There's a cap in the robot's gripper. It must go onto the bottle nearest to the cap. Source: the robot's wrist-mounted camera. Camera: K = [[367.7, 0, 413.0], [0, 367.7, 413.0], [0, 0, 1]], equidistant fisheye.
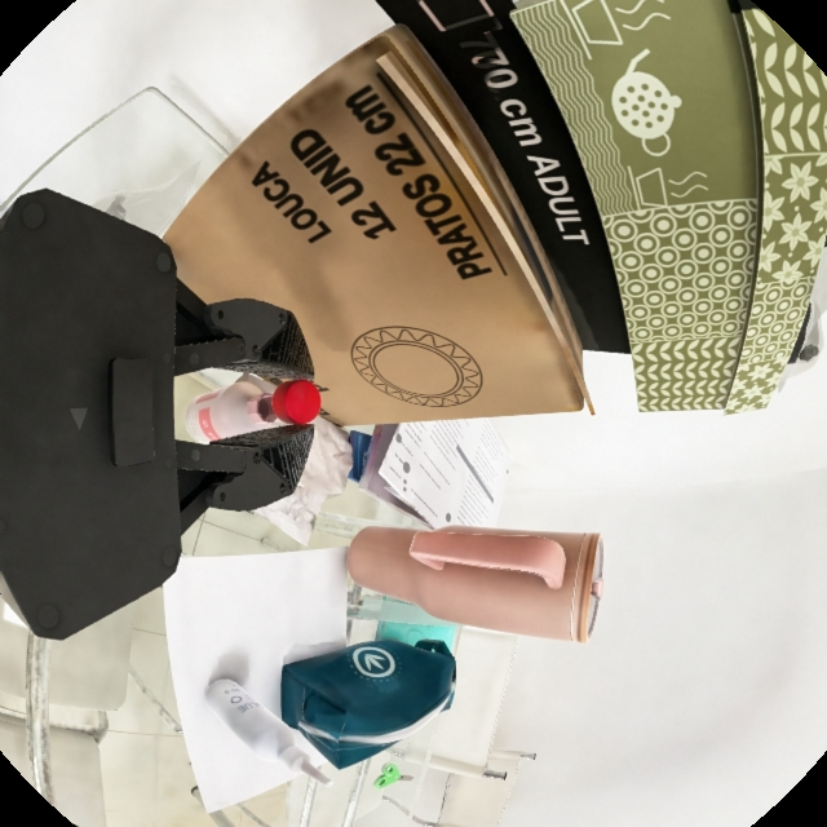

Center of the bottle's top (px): x=268, y=407
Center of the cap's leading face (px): x=289, y=402
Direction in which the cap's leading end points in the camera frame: [-0.76, 0.00, 0.65]
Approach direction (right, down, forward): [-0.81, 0.08, 0.57]
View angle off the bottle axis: 33°
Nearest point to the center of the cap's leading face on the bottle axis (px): x=293, y=403
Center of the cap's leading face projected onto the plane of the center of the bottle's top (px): x=265, y=406
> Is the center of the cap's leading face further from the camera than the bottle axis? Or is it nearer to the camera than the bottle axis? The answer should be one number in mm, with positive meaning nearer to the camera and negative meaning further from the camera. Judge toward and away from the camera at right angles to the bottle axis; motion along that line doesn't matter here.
2.4
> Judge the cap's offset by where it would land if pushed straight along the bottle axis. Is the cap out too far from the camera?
No
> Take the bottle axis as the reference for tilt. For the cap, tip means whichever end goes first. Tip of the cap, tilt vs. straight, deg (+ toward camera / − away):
-6°
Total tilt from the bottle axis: 7°
